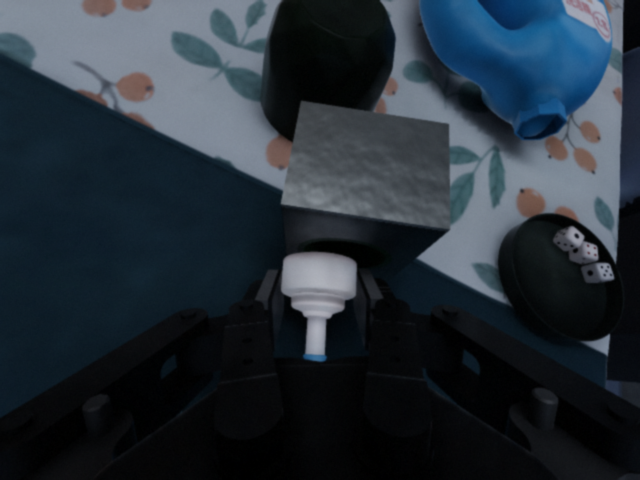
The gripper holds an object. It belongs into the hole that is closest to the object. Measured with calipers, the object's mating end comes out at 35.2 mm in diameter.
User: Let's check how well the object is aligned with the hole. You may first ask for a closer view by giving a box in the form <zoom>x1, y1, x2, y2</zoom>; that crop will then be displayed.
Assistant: <zoom>230, 120, 470, 360</zoom>
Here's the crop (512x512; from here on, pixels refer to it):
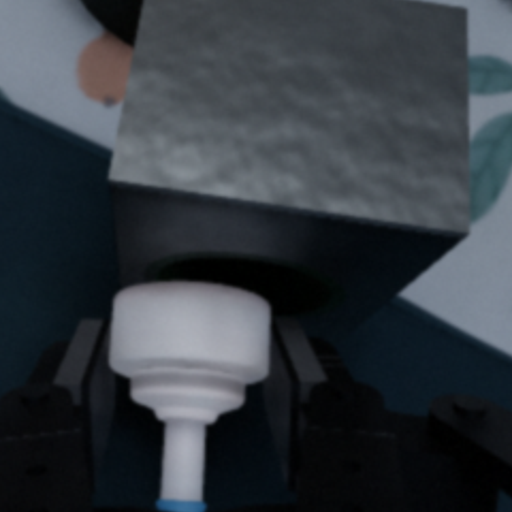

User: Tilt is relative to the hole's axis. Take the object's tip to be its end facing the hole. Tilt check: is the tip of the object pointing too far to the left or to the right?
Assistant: left

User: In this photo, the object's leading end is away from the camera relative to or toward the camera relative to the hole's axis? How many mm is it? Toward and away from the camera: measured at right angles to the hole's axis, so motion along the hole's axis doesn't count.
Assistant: 9.1 mm away

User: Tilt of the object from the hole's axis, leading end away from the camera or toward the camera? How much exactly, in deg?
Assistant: 1° toward

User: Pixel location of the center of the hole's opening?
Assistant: (242, 289)

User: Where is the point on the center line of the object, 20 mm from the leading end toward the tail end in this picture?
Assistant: (187, 394)

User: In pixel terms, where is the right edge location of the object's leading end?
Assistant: (270, 308)

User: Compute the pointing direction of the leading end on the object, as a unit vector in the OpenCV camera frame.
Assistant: [0.05, -0.94, 0.34]

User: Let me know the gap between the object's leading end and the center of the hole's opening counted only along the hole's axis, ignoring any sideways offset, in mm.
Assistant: 2.0

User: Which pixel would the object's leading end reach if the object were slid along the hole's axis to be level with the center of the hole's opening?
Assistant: (193, 296)
